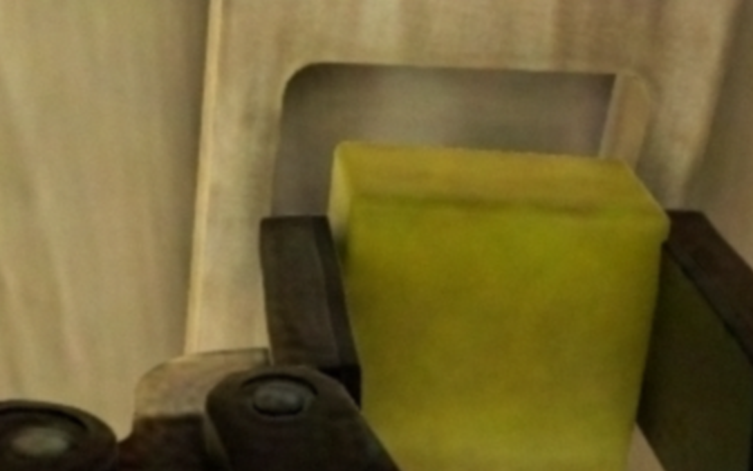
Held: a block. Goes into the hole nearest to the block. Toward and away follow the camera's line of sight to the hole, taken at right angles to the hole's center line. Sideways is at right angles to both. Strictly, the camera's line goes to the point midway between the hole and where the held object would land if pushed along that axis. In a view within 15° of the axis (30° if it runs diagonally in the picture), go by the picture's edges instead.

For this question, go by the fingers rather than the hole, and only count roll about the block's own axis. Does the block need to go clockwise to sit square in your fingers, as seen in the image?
No
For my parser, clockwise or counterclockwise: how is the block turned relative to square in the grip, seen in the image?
clockwise
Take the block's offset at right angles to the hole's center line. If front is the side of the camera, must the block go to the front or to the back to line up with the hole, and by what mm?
To the front, 4 mm.
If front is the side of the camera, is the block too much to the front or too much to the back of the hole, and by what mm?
Too much to the back, 4 mm.
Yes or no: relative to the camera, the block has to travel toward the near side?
Yes
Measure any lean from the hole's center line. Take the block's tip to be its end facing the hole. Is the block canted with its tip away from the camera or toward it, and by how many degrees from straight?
Tip away from the camera, 11°
